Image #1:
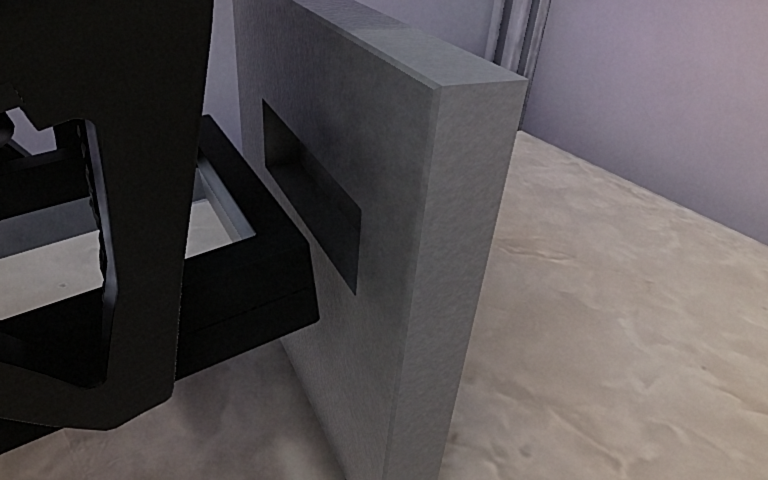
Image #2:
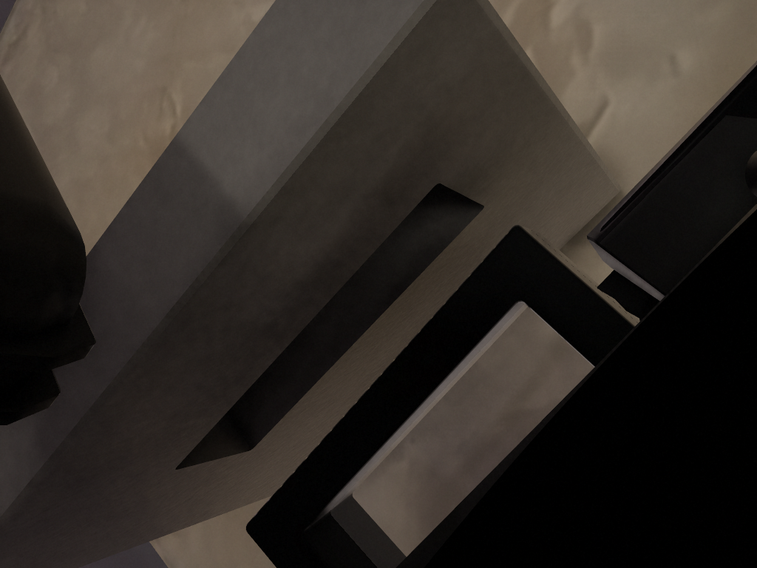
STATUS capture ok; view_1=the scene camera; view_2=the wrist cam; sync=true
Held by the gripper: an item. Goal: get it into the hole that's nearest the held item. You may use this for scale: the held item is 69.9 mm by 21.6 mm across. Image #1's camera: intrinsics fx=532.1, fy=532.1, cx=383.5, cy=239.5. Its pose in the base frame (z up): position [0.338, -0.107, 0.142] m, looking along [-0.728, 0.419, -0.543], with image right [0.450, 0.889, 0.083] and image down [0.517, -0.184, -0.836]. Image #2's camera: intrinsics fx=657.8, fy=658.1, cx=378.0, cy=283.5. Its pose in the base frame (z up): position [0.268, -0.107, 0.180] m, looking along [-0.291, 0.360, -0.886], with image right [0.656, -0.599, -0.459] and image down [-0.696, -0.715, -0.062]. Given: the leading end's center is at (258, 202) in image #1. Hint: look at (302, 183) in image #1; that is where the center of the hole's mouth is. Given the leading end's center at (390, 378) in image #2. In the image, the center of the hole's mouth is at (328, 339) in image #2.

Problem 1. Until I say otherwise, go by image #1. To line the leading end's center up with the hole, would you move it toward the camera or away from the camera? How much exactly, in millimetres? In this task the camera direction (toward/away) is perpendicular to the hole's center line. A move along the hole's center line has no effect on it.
Away, 2.9 mm
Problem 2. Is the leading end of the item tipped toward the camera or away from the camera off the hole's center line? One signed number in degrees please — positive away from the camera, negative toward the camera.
-1
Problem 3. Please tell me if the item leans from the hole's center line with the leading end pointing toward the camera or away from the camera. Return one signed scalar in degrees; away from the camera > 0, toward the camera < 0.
-1
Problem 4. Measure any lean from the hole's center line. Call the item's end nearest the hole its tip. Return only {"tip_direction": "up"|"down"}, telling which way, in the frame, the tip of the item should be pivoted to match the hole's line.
{"tip_direction": "down"}
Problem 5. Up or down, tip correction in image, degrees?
Down 8°
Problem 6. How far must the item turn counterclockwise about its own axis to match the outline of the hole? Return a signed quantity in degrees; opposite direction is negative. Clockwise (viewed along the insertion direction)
1
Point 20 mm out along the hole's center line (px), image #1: (224, 194)
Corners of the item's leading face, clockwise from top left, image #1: (209, 112), (310, 241), (321, 321), (225, 179)
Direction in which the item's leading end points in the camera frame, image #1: [0.87, -0.32, 0.38]
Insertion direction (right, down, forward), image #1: [0.89, -0.18, 0.42]
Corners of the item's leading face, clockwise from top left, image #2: (516, 221), (536, 229), (300, 489), (241, 528)
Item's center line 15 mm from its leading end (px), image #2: (452, 441)
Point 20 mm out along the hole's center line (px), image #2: (395, 426)
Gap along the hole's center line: 12.9 mm
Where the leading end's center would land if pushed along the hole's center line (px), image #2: (347, 323)
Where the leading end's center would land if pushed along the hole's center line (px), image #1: (307, 195)
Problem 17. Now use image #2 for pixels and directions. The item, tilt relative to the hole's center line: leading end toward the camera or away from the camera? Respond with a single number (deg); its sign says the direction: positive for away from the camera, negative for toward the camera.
-6
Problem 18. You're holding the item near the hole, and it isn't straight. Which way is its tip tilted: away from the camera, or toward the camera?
toward
